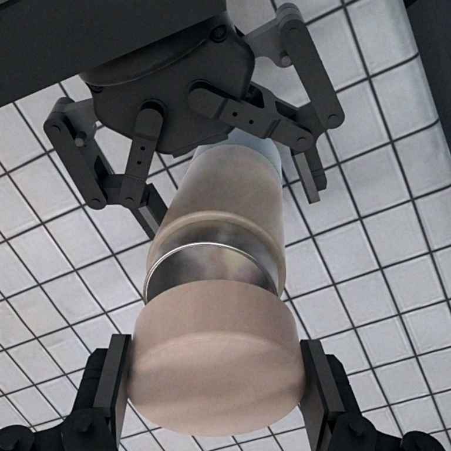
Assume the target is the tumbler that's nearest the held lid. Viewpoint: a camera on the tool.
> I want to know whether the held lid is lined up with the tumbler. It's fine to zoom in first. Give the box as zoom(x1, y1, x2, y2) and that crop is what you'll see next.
zoom(90, 190, 340, 440)
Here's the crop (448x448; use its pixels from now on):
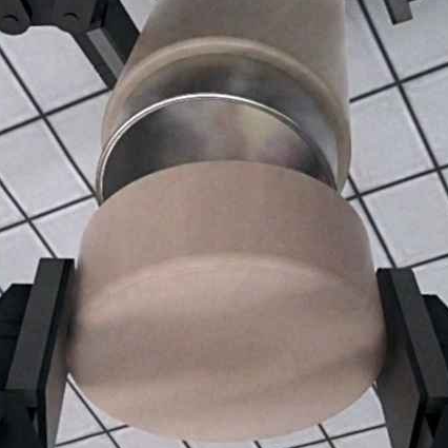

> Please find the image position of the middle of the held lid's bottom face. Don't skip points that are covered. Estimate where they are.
(225, 260)

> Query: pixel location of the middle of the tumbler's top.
(214, 200)

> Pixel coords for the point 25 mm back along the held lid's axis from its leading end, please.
(227, 363)

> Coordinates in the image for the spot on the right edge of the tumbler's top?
(336, 222)

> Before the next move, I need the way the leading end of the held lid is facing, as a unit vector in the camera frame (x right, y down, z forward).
[-0.03, -0.63, 0.78]

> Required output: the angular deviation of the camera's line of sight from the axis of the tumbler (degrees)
36°

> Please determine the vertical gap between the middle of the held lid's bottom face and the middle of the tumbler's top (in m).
0.013 m

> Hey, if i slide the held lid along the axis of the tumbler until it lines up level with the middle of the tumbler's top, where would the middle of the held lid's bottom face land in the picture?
(231, 223)

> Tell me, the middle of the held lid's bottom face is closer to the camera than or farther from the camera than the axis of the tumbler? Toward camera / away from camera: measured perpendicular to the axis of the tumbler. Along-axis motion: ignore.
farther

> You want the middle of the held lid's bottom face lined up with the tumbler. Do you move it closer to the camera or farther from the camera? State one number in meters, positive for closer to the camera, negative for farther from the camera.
0.006

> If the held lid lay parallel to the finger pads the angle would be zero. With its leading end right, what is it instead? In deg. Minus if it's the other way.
0

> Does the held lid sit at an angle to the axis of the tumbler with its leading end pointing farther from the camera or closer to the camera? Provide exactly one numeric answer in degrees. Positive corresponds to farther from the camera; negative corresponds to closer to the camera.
-11

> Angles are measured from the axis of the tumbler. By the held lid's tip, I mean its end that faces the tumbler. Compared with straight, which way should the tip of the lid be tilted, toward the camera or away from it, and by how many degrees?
Away from the camera, 11°

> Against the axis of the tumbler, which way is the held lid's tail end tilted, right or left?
right
